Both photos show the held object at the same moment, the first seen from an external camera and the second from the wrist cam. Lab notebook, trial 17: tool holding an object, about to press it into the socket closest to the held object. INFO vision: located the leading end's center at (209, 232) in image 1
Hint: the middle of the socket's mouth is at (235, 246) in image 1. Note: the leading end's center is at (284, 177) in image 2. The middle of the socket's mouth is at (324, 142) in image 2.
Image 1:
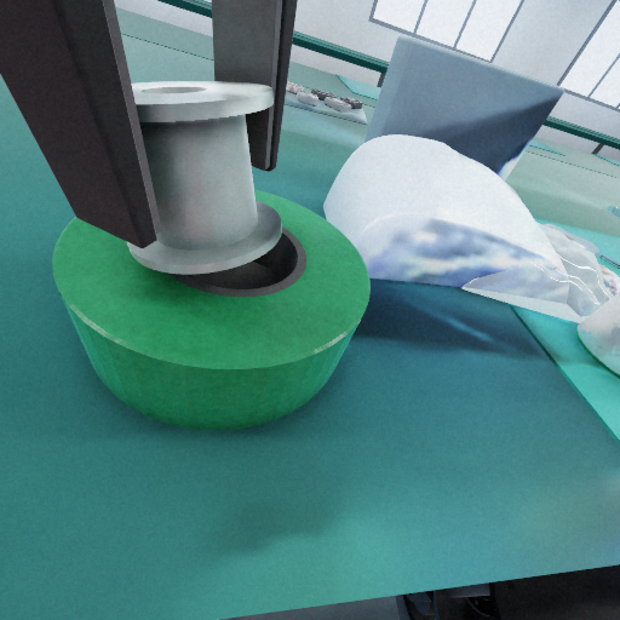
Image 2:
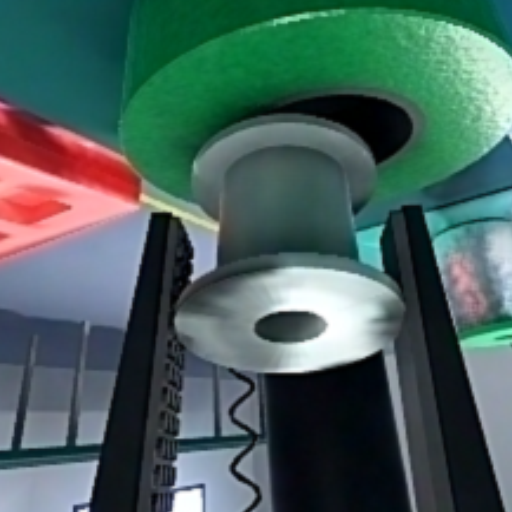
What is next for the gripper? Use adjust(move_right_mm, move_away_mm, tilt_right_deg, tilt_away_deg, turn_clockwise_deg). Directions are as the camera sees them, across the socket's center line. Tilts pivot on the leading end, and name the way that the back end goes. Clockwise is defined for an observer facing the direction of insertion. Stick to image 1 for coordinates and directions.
adjust(9.3, 9.2, 13, -5, 0)
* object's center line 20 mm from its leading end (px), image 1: (194, 171)
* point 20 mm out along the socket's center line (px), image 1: (238, 198)
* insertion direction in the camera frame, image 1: [-0.24, 0.69, 0.68]
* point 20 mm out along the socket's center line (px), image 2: (335, 209)
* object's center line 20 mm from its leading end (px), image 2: (287, 244)
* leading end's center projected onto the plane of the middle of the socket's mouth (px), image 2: (280, 142)
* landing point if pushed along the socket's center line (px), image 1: (209, 257)
